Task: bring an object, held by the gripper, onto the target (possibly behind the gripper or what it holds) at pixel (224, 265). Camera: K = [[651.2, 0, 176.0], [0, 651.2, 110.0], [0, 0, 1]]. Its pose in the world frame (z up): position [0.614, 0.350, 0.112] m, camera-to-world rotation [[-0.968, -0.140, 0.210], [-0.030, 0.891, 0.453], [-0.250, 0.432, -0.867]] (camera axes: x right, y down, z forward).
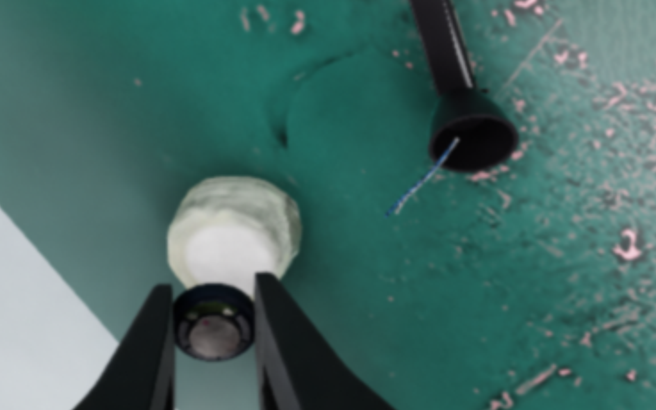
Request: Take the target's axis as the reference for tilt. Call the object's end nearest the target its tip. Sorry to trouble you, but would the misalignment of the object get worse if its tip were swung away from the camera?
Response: Yes
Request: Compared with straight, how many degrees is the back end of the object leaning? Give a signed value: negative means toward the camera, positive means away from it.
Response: -3°
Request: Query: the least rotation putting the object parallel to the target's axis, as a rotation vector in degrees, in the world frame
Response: [-1, 14, 0]
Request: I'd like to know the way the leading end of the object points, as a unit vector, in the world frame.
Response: [0.23, 0.02, -0.97]
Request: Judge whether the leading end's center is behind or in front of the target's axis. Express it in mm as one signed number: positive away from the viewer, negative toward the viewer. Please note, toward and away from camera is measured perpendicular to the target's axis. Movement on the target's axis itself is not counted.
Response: 1.6
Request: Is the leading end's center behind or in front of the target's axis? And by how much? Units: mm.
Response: Behind, 1.6 mm
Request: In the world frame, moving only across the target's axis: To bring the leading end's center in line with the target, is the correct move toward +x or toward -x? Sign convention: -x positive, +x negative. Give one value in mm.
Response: -0.5
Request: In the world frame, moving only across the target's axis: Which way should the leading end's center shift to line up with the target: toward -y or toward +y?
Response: -y
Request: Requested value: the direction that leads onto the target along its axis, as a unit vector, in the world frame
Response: [0.00, 0.00, -1.00]
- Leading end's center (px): (213, 317)
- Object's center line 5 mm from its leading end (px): (214, 338)
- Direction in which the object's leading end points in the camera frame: [0.02, -0.44, 0.90]
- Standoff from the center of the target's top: 12.4 mm
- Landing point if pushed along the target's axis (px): (226, 272)
